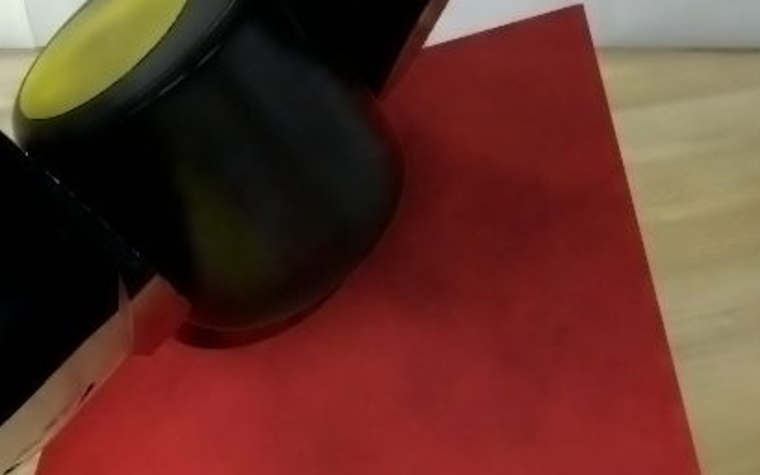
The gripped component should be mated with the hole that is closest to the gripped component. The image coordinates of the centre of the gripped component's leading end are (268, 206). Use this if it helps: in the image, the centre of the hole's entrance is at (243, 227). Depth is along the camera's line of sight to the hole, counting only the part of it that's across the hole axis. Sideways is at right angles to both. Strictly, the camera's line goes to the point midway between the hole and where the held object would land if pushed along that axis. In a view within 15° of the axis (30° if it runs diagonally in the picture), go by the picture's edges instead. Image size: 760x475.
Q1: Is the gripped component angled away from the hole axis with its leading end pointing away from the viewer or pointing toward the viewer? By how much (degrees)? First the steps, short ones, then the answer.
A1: If it were straight, the gripped component would be seen about 45° from end-on
It's seen about 51° from end-on
Its back end leans 51 - 45 = 6° away from the viewer, so its leading end points toward the viewer
Answer: Toward, 6°
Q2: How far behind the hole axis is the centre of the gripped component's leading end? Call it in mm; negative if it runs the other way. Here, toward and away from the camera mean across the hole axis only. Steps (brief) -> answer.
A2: Leading end at (268, 206), hole at (243, 227)
Gap along the axis ≈ 8.2 mm
Pushed straight in, it lands at (295, 245)
Its miss has a component of 45.5 px toward the viewer
Scale that way ≈ 5.78 px/mm
Offset = 45.5 / 5.78 = 7.9 mm
Answer: -7.9
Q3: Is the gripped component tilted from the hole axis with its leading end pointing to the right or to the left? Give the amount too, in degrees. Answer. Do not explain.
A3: Right, 2°
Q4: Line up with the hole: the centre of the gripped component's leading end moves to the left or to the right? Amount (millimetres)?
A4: Left, 3.9 mm
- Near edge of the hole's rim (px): (307, 317)
